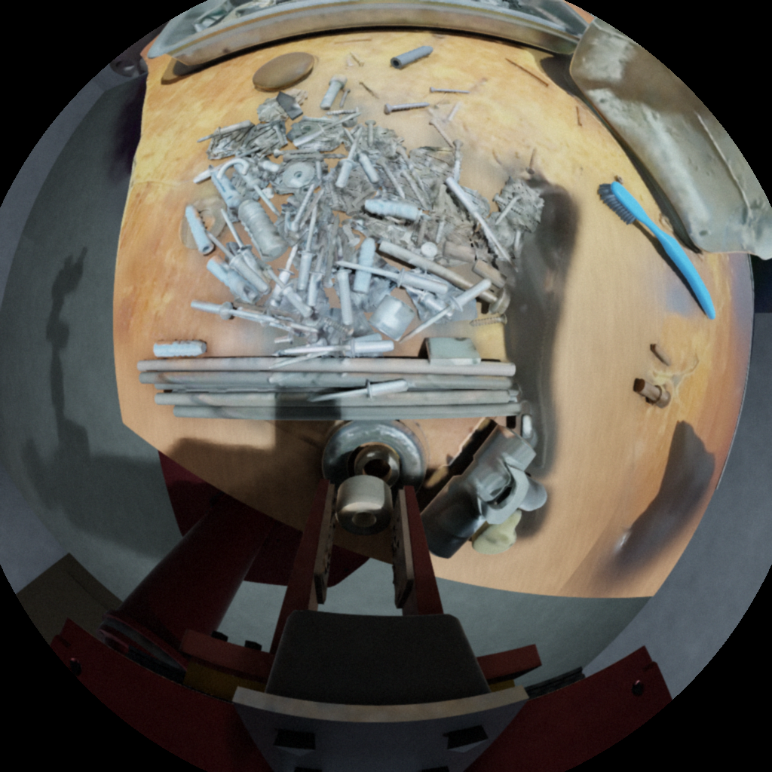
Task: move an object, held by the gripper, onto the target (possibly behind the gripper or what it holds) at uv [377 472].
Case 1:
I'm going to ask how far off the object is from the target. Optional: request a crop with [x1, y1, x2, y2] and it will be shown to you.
[320, 440, 430, 550]
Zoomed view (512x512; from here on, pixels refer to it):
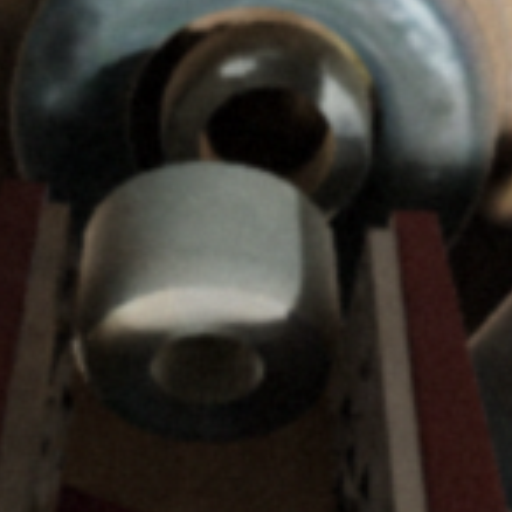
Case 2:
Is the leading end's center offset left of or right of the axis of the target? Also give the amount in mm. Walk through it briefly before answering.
Leading end at x=209, y=255, target at x=267, y=148
Gap along the axis ≈ 20.5 mm
Pushed straight on, it lands at x=213, y=165
Its miss has a component of 54.6 px left
Scale that way ≈ 9.64 px/mm
Offset = 54.6 / 9.64 = 5.7 mm
Answer: 5.7 mm left
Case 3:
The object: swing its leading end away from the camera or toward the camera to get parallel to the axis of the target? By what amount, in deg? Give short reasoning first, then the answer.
If it were straight, the object would be seen about 28° from end-on
It's seen about 44° from end-on
Its tail end leans 44 - 28 = 16° away from the camera, so its leading end points toward the camera
Answer: 16 deg away
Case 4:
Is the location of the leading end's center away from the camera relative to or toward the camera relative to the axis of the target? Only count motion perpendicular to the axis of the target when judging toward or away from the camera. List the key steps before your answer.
Leading end at x=209, y=255, target at x=267, y=148
Gap along the axis ≈ 20.5 mm
Pushed straight on, it lands at x=213, y=165
Its miss has a component of 17.3 px away from the camera
Scale that way ≈ 8.72 px/mm
Offset = 17.3 / 8.72 = 2.0 mm
Answer: Away
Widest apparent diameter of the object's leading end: 250 px
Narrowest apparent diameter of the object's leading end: 175 px
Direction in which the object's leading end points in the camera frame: [-0.04, -0.39, 0.92]
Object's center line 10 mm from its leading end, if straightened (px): x=206, y=309
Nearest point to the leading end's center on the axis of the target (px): x=272, y=236
